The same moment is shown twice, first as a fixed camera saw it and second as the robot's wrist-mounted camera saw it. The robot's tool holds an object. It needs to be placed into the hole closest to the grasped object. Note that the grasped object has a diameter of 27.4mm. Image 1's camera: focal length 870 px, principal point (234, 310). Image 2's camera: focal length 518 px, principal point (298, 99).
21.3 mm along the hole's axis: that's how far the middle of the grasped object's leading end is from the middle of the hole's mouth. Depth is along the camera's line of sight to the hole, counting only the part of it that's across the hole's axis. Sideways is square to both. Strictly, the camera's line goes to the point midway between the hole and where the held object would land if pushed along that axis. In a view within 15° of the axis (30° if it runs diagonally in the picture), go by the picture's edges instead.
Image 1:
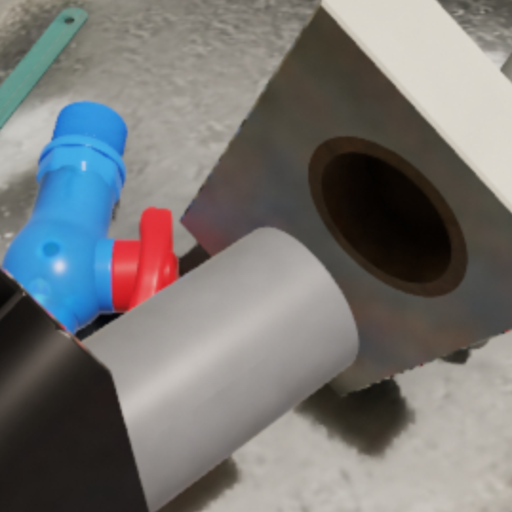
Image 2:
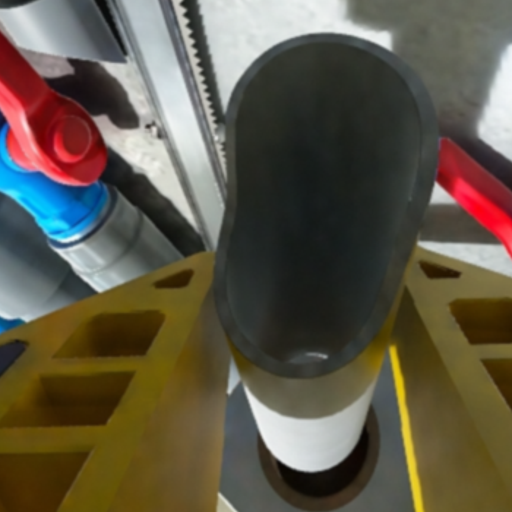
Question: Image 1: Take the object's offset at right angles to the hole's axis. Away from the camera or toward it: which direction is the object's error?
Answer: Away from the camera.
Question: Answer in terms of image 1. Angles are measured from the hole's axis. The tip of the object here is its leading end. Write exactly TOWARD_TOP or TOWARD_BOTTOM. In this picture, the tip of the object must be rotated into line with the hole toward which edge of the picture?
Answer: TOWARD_TOP
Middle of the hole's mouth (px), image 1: (383, 220)
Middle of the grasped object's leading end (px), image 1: (301, 298)
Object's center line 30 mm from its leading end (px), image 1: (156, 399)
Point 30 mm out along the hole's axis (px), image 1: (268, 329)
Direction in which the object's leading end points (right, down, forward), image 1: [0.77, -0.53, 0.35]
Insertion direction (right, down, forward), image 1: [0.68, -0.63, 0.37]
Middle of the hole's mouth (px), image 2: (317, 434)
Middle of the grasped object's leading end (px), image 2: (310, 405)
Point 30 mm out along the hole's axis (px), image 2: (303, 397)
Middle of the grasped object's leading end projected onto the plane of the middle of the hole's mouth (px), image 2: (319, 431)
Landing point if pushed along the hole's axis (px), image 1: (380, 222)
